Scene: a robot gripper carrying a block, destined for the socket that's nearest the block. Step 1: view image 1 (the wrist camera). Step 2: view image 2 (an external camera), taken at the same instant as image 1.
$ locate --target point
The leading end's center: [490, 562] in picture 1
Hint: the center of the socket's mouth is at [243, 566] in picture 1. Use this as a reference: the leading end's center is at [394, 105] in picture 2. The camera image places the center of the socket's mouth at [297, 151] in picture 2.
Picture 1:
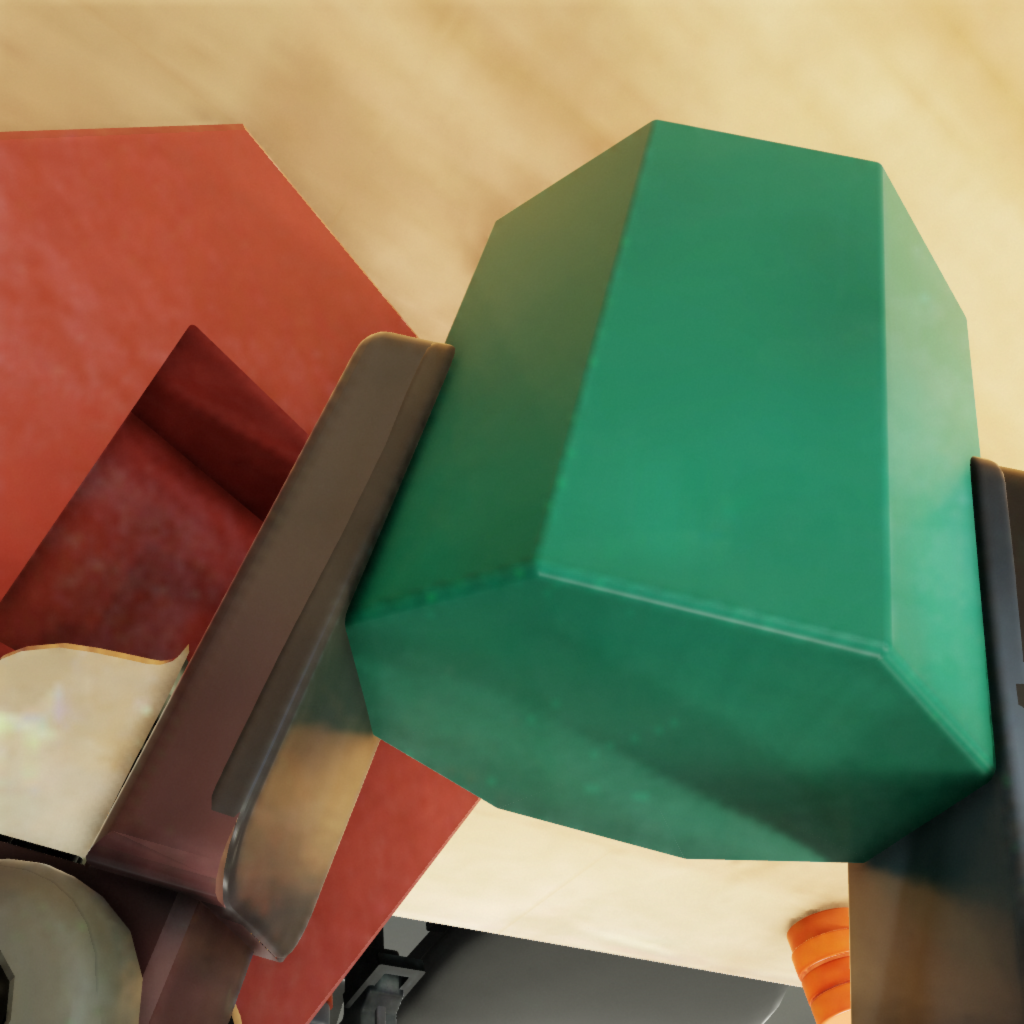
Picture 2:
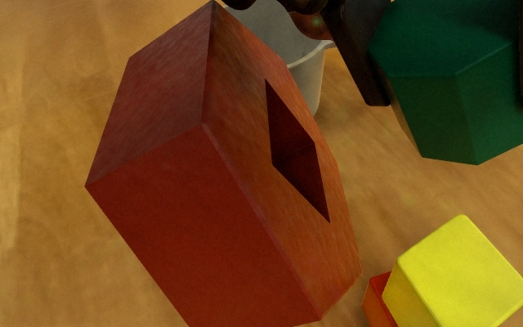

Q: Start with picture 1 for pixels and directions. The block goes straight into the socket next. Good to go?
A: Not yet. Tilt the block's back end 6° down in the image and 6° away from the camera, pivoting on its leading end. Move the block 3 mm up in the image and 1 mm away from the camera. Then guide it straight in.
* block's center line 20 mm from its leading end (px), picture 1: [688, 507]
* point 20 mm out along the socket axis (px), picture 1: [375, 543]
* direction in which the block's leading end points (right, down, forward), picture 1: [-0.73, 0.24, 0.64]
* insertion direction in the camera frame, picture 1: [-0.82, 0.15, 0.56]
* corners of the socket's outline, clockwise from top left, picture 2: [264, 77], [314, 142], [330, 224], [271, 164]
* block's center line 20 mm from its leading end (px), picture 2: [462, 68]
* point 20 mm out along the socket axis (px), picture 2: [353, 126]
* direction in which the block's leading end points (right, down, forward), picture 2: [-0.83, 0.48, 0.28]
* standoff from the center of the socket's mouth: 34 mm
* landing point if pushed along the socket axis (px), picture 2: [294, 150]
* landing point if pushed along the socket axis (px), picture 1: [244, 598]

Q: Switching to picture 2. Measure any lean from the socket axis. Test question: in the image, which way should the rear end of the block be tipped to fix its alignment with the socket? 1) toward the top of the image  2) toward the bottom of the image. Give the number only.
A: 2

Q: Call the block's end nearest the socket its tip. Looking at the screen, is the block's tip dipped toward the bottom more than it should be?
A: Yes
